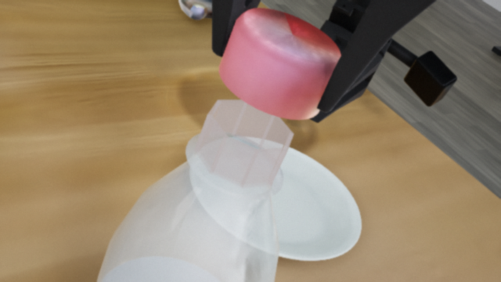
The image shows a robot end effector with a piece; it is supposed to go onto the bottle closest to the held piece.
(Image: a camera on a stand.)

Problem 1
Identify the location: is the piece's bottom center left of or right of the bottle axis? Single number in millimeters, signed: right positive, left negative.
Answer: 1

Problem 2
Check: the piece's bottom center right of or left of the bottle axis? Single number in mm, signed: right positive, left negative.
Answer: 1

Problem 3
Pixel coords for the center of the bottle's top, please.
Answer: [251, 124]

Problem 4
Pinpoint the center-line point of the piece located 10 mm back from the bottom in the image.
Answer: [283, 56]

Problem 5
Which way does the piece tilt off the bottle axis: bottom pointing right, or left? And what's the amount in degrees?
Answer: 1° left

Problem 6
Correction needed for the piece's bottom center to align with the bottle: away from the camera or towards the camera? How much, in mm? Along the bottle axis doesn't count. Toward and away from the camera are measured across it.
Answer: 5 mm towards

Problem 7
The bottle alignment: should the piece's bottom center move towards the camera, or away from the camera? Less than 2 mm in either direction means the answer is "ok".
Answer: towards

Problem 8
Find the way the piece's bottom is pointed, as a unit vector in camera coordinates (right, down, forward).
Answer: [-0.35, 0.78, 0.52]

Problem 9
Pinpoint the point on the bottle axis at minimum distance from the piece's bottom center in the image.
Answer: [265, 91]

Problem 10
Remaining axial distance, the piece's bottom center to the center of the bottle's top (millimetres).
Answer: 12 mm

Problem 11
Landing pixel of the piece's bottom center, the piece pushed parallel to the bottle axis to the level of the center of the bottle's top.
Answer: [256, 118]

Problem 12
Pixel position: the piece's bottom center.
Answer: [270, 85]
